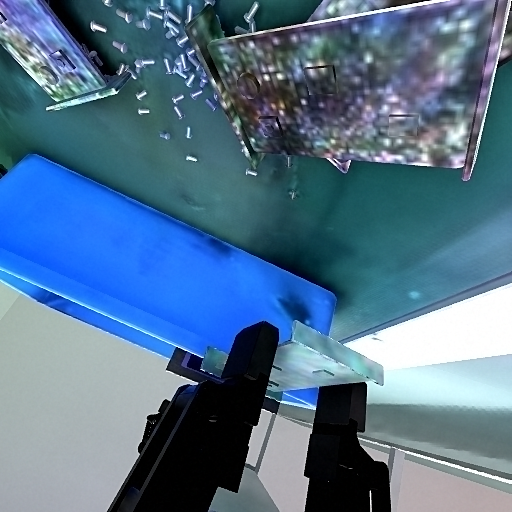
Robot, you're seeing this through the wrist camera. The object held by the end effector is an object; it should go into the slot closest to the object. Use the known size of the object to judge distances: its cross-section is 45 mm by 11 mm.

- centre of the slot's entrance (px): [226, 370]
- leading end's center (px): [244, 374]
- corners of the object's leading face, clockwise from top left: [207, 345], [283, 379], [279, 402], [199, 369]
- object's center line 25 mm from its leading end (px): [274, 368]
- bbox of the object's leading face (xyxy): [199, 345, 283, 402]
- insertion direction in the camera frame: [-0.24, 0.36, 0.90]
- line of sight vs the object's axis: 31°
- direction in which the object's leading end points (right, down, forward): [-0.53, 0.39, 0.75]
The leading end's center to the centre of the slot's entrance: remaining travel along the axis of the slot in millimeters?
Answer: Can't tell exactly from nearly end-on: about 29 to 51 mm. A look from the side would help.
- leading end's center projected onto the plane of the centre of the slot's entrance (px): [228, 375]
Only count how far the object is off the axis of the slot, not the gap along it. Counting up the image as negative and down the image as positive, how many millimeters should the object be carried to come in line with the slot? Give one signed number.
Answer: -3.3 mm
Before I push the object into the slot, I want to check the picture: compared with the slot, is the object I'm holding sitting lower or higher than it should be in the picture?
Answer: lower
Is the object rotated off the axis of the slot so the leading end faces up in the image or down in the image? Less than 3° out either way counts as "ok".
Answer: down
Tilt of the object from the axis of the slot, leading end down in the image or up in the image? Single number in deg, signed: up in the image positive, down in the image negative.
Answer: -5
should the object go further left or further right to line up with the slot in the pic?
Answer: further left
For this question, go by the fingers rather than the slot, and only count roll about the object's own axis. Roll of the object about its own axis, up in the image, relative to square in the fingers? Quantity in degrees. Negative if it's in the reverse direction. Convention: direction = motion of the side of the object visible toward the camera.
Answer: -3
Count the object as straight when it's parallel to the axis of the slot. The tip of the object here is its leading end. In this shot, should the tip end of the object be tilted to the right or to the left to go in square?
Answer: It should be tilted to the right.
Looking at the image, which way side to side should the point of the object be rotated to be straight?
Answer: Right
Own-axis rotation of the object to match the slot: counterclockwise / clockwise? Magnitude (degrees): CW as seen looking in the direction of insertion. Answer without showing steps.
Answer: 2° clockwise
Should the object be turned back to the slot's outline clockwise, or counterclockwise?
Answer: clockwise
